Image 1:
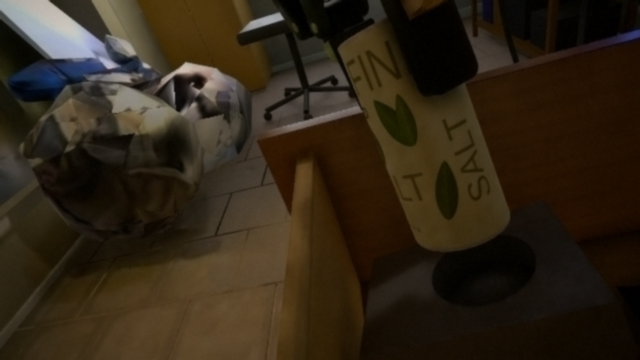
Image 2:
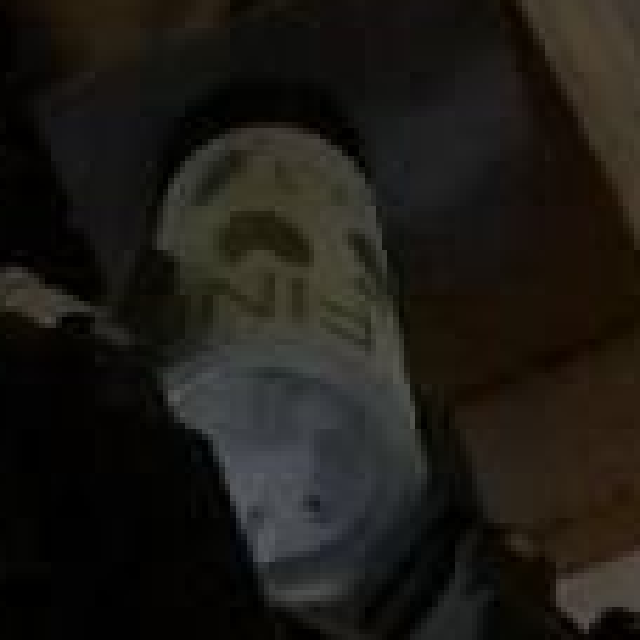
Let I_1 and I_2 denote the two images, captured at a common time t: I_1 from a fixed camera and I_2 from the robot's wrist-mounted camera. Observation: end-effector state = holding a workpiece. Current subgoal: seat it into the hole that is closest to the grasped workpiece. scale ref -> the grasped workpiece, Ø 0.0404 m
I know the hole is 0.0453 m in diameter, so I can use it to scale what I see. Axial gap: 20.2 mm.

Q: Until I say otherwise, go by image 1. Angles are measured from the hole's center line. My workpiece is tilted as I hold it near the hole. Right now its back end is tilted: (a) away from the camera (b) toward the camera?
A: a
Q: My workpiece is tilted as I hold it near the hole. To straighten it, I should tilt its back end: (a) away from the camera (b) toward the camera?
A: b
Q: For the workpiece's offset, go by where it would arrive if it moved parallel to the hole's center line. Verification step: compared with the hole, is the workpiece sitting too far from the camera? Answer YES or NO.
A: YES
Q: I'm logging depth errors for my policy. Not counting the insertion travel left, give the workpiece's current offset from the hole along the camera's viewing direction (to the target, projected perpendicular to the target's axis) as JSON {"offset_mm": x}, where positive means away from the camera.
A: {"offset_mm": 3}
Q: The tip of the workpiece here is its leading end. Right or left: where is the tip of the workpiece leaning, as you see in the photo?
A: left
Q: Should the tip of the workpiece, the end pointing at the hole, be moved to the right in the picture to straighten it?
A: Yes
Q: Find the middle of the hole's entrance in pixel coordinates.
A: (479, 267)
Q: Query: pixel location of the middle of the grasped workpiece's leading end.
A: (461, 228)
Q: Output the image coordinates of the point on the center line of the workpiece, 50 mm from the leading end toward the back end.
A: (421, 123)
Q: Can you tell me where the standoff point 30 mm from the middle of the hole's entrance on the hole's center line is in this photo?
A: (451, 214)
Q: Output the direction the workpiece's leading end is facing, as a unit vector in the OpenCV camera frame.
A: [0.41, 0.89, 0.19]
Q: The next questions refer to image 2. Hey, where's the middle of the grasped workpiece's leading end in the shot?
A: (269, 222)
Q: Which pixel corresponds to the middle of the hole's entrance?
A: (262, 187)
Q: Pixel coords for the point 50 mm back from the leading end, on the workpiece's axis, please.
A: (267, 338)
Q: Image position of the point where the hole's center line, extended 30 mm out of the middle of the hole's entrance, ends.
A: (268, 219)
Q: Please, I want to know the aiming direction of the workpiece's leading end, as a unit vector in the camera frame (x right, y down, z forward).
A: [0.03, -0.48, 0.88]
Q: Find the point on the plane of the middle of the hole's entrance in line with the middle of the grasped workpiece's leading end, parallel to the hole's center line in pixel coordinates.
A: (265, 200)
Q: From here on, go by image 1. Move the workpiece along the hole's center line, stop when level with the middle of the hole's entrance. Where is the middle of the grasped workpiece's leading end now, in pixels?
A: (479, 262)
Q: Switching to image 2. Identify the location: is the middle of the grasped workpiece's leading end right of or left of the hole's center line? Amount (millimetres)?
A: right, 1 mm
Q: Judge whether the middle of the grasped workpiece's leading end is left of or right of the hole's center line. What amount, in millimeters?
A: right, 1 mm
